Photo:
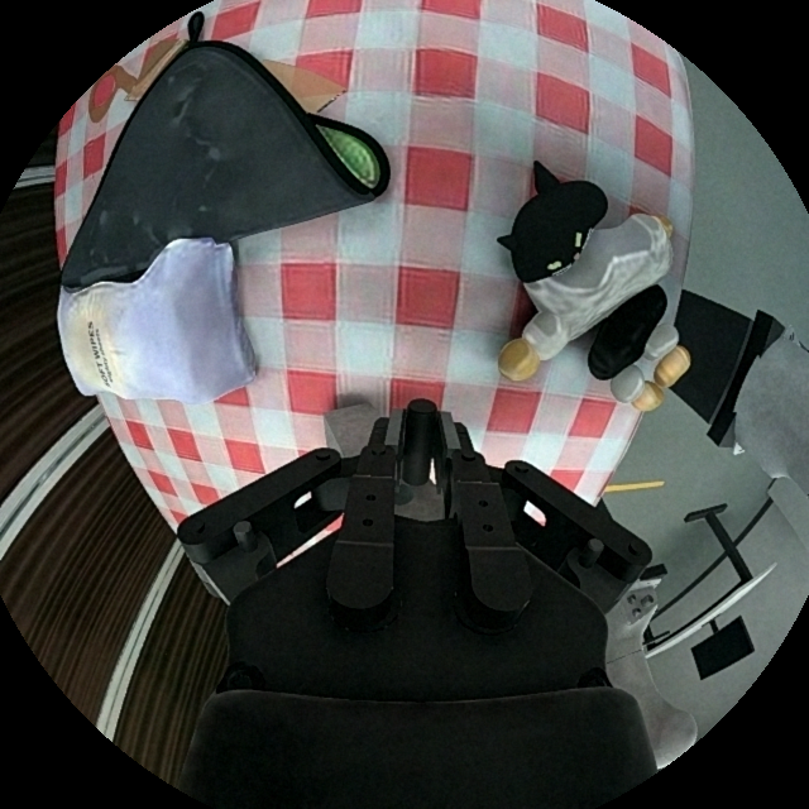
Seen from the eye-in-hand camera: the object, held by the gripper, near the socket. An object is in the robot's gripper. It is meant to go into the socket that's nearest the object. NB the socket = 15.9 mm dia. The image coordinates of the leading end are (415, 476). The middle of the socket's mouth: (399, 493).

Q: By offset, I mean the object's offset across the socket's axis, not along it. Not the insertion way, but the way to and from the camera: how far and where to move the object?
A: 3.2 mm closer to the camera
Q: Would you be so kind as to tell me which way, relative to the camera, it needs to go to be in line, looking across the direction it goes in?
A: Toward the camera
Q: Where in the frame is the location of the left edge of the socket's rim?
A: (384, 492)
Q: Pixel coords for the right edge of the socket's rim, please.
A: (413, 495)
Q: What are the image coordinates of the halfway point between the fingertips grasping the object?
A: (419, 434)
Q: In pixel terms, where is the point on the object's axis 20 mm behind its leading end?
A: (418, 445)
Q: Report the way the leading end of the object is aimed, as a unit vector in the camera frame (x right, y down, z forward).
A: [-0.05, 0.86, 0.50]
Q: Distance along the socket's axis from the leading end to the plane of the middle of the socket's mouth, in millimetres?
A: 11.2 mm
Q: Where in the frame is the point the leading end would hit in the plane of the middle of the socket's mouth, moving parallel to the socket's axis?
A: (414, 490)
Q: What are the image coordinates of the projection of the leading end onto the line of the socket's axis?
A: (399, 479)
